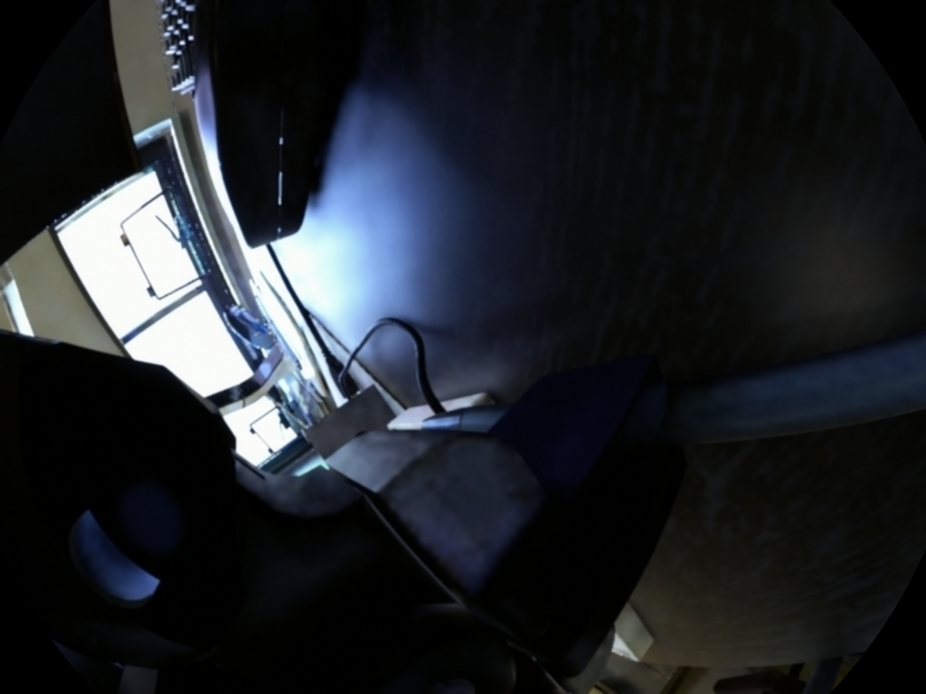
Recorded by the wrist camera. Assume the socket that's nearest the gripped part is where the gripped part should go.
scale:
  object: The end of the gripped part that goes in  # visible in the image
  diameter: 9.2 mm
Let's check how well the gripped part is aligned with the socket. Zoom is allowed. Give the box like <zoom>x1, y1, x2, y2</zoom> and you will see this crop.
<zoom>320, 350, 520, 550</zoom>
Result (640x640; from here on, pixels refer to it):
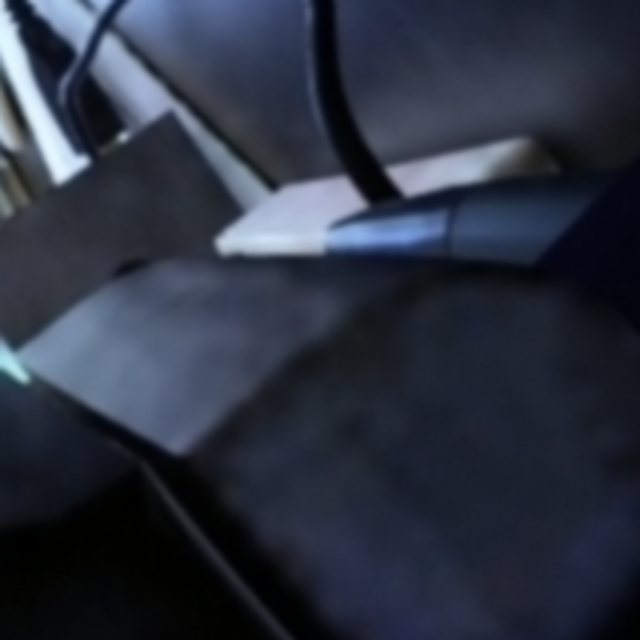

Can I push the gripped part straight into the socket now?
No. Tilt the gripped part's rear end 13.9 degrees left and 3.3 degrees up in the image, pivoting on its leading end. Then guide it straight in.

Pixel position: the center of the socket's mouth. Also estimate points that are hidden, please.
(140, 288)

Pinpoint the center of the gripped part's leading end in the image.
(342, 242)

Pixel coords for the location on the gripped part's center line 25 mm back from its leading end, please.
(529, 240)

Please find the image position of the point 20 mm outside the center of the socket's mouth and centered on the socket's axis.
(153, 286)

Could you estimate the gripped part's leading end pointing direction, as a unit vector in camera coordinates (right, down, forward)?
[-0.60, 0.19, 0.78]

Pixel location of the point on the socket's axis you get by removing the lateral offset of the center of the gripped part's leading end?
(344, 247)

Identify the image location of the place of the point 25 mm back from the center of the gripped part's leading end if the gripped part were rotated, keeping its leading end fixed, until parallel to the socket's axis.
(454, 215)
